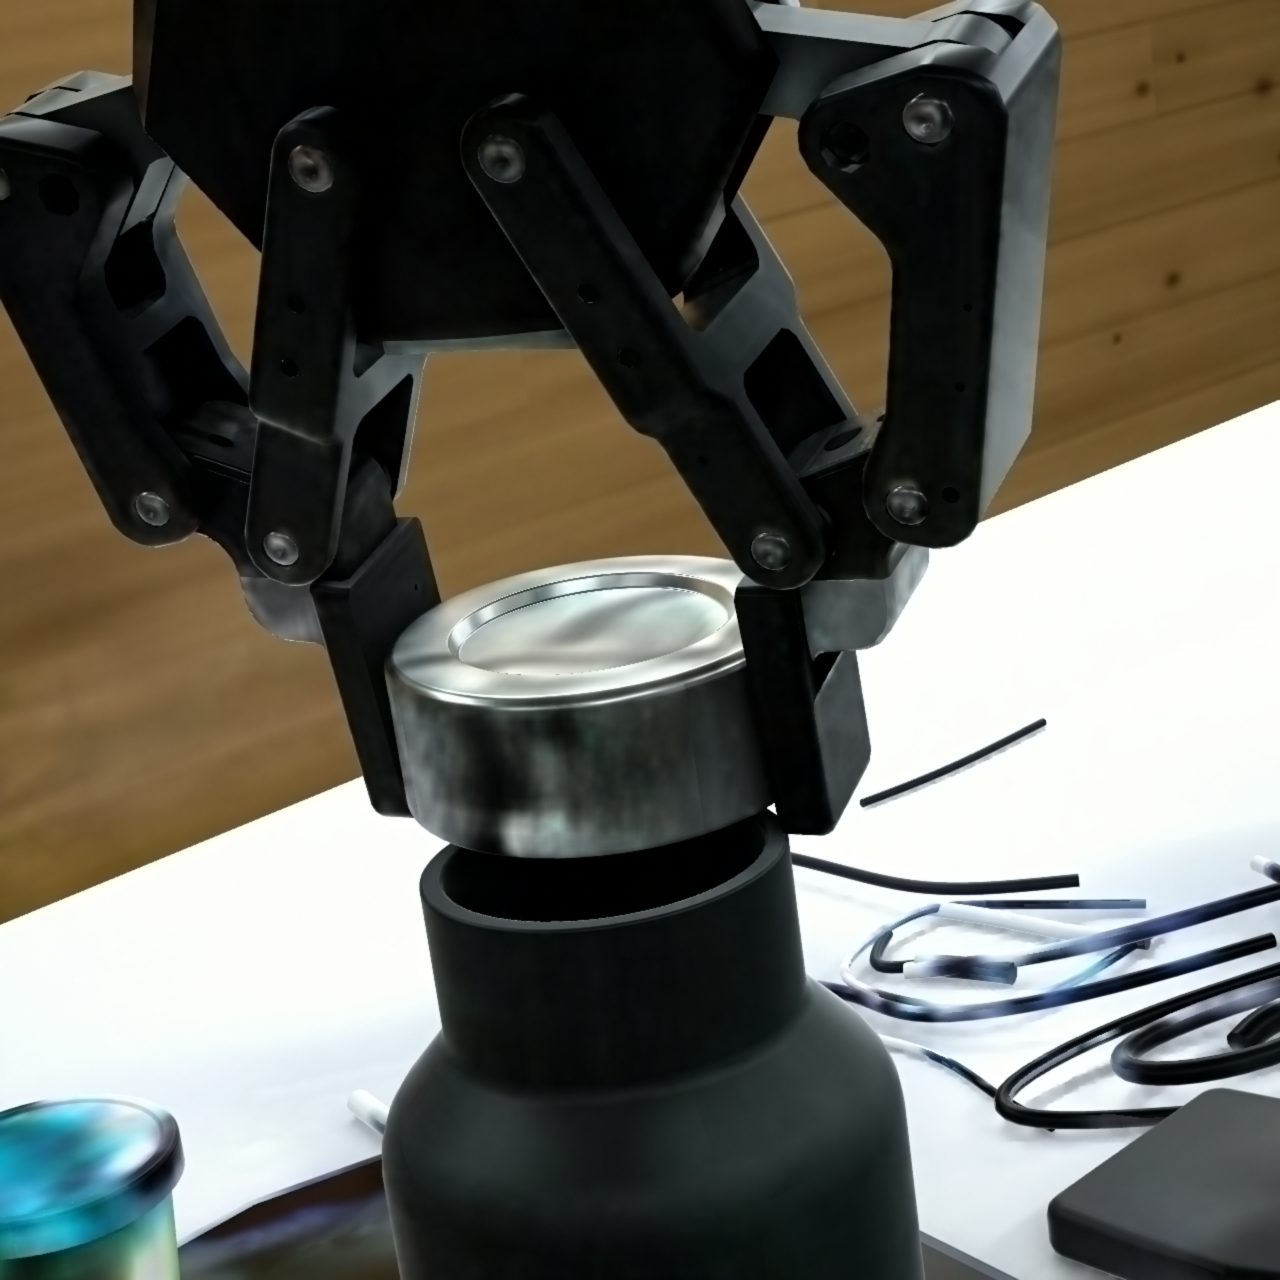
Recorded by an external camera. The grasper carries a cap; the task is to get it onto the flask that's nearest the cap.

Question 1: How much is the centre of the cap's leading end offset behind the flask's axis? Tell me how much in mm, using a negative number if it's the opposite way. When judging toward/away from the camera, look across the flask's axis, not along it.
17.6
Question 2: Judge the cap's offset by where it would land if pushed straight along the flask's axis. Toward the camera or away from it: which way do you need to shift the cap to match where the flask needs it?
Toward
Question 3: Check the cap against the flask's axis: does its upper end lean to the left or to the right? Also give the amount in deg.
0°
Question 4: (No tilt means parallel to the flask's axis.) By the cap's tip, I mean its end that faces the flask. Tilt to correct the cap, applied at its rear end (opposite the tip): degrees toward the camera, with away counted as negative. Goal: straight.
-3°
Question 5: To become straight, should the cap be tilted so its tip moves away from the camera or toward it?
It should be tilted so its tip moves toward the camera.
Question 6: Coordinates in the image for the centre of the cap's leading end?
(613, 771)
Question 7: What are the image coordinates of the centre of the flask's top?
(603, 854)
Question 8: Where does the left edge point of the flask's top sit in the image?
(416, 881)
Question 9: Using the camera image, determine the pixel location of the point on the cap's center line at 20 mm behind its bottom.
(593, 634)
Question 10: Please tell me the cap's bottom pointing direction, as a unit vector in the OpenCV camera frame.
[0.13, 0.93, 0.33]
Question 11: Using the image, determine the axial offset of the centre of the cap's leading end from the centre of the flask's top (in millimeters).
5.0 mm
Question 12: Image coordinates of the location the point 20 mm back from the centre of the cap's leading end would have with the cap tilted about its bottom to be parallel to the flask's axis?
(593, 631)
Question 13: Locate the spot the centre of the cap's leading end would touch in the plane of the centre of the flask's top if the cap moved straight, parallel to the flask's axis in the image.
(618, 805)
